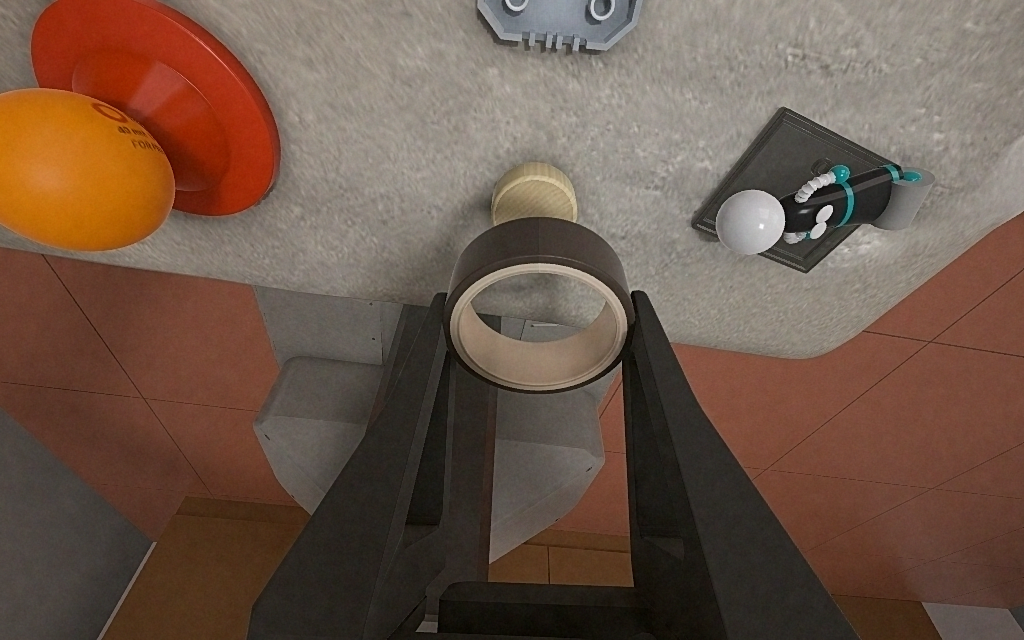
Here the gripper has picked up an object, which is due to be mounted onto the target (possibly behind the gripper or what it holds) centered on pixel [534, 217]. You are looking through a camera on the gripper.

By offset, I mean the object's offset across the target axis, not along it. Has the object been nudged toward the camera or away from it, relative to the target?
Toward it
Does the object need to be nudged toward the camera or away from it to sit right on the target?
Away from it
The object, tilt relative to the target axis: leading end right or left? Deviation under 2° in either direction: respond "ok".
ok
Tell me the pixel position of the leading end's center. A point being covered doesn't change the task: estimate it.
(537, 293)
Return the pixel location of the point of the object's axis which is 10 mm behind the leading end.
(537, 317)
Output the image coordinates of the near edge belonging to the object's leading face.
(534, 215)
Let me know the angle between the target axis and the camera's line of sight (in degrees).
31
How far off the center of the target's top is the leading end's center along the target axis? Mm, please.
49 mm
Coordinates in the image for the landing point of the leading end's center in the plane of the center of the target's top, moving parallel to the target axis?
(534, 206)
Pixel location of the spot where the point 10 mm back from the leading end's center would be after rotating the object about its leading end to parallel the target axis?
(538, 317)
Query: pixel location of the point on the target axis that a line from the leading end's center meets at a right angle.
(537, 305)
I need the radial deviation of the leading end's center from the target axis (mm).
4
